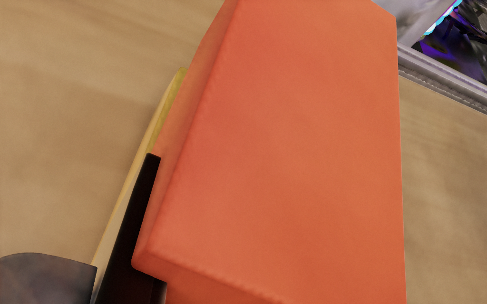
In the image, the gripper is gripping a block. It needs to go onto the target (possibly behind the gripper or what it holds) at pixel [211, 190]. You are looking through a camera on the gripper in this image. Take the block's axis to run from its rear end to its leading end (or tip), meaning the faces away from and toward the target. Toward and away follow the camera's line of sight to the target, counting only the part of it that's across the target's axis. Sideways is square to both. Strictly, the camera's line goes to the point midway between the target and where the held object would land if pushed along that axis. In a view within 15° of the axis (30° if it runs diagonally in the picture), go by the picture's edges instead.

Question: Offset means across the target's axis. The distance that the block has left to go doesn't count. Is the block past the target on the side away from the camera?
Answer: No

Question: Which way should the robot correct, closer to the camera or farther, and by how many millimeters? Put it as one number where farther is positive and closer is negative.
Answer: +2.5 mm

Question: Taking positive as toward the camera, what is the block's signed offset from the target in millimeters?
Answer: +2.5 mm

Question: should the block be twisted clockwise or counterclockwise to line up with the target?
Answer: counterclockwise

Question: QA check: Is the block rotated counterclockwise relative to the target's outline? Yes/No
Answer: No

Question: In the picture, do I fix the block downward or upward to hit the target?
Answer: Fix it upward in the picture.

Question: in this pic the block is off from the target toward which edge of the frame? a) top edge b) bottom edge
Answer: b

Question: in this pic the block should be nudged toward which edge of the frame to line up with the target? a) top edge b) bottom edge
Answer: a
